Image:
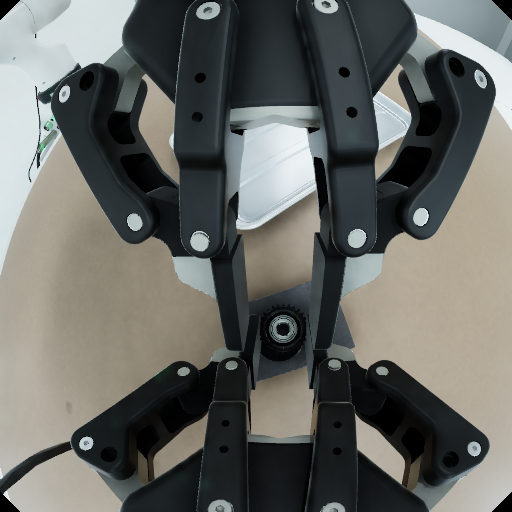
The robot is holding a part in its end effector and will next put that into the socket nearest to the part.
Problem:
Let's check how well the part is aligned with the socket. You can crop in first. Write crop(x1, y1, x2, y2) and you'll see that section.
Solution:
crop(230, 260, 360, 390)
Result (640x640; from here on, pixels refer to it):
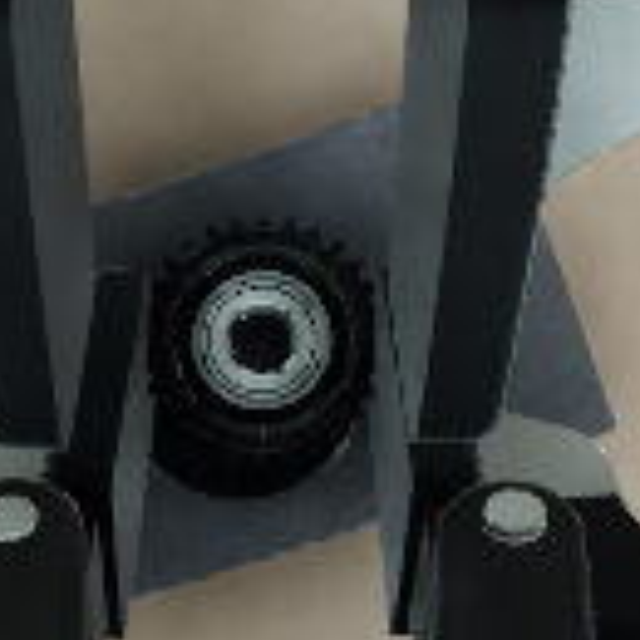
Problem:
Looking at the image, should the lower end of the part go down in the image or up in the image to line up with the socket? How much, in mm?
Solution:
5 mm down
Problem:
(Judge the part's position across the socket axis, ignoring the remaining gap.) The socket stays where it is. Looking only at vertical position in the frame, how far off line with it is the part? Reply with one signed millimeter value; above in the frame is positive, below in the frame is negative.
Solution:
+5 mm
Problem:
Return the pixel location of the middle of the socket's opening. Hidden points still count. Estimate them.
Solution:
[240, 384]
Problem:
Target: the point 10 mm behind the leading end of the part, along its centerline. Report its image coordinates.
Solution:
[262, 340]
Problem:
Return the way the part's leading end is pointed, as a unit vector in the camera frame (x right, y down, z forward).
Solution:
[0.11, 0.33, 0.94]
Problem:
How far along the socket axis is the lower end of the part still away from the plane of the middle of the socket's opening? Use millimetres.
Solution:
Unclear when looking along the axis: about 0 to 8 mm. A side view would settle it.
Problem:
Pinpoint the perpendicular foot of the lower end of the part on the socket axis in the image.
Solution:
[240, 384]
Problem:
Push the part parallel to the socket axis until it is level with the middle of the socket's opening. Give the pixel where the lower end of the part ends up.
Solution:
[261, 343]
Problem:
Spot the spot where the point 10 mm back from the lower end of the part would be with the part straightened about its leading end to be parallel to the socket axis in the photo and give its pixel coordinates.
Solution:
[263, 340]
